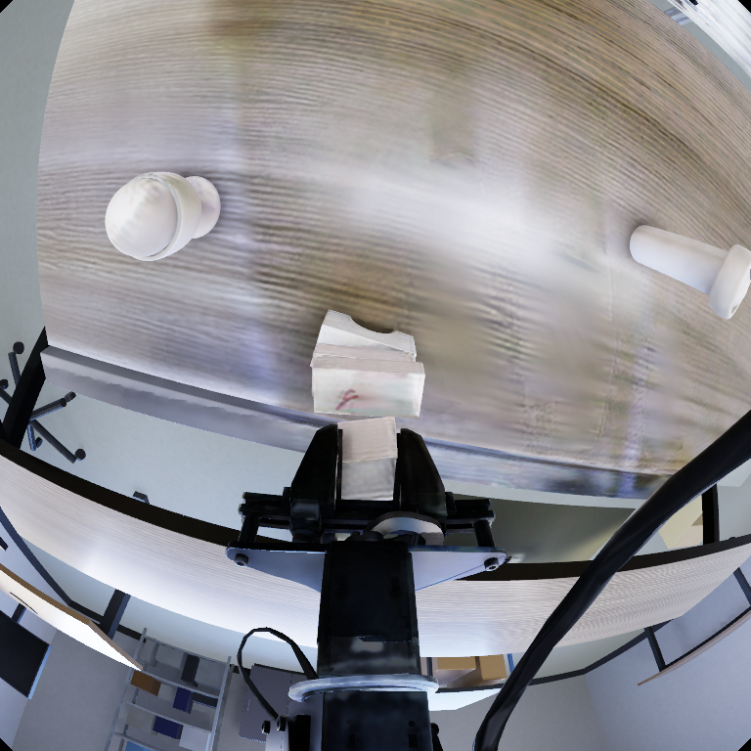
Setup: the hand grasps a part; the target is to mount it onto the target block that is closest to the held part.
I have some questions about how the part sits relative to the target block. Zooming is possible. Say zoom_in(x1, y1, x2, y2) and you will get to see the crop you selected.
zoom_in(240, 310, 440, 510)
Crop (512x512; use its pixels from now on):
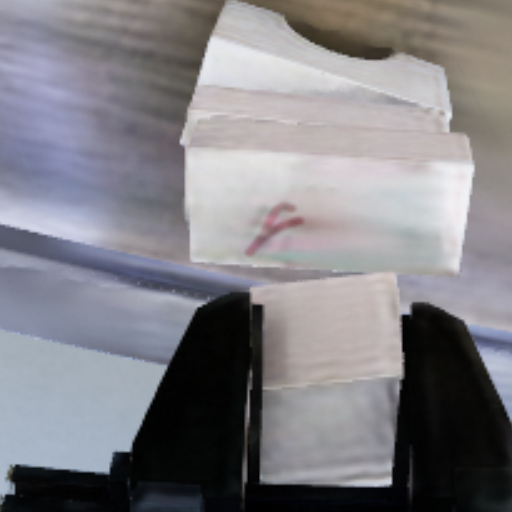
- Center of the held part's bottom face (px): (331, 332)
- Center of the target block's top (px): (326, 216)
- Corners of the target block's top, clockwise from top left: (185, 148), (475, 165), (458, 279), (189, 263)
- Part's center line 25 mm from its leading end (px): (330, 423)
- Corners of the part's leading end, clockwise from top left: (247, 285), (395, 268), (409, 375), (274, 389)
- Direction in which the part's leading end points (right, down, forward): [-0.01, -0.51, 0.86]
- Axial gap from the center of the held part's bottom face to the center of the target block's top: 22.6 mm
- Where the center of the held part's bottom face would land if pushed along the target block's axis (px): (334, 267)
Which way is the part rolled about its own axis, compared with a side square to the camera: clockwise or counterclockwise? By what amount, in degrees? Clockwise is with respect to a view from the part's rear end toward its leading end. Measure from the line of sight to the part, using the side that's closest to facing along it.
Counterclockwise, 9°
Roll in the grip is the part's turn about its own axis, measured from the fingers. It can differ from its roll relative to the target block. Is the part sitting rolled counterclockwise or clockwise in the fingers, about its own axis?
Counterclockwise
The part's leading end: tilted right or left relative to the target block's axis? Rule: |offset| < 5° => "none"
none
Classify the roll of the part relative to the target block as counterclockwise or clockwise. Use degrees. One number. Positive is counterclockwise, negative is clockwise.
11
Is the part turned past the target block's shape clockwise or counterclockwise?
counterclockwise
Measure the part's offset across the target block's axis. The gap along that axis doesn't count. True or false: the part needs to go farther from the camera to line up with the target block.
False
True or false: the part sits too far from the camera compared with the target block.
True
